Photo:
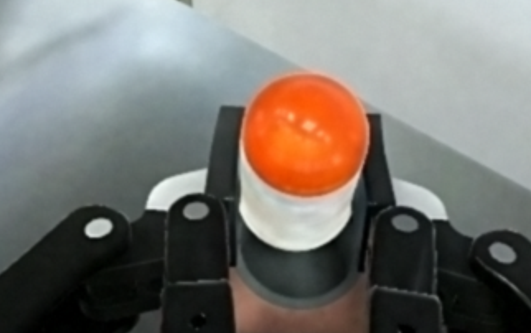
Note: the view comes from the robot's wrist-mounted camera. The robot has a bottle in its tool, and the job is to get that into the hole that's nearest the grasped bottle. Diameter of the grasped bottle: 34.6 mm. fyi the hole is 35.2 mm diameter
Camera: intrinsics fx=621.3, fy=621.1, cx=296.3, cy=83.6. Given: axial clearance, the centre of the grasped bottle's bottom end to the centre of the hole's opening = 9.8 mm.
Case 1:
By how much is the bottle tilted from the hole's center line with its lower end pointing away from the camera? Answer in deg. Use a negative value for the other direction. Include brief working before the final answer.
If it were straight, the bottle would be seen about 30° from end-on
It's seen about 17° from end-on
Its top leans 30 - 17 = 13° nearer to the camera, so its lower end points further from the camera
Answer: 13
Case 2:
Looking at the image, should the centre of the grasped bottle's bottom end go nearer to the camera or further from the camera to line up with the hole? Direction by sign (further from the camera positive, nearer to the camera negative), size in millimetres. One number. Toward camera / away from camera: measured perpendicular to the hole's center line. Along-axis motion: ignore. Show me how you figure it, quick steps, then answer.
Lower end at (295, 193), hole at (298, 240)
Gap along the axis ≈ 9.8 mm
Pushed straight in, it lands at (292, 209)
Its miss has a component of 29.1 px further from the camera
Scale that way ≈ 3.0 px/mm
Offset = 29.1 / 3.0 = 9.7 mm
Answer: -9.7
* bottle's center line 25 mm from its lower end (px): (300, 165)
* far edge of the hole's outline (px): (307, 189)
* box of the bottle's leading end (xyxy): [238, 140, 352, 251]
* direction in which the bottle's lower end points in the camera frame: [-0.05, 0.45, 0.89]
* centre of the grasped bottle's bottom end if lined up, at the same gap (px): (301, 225)
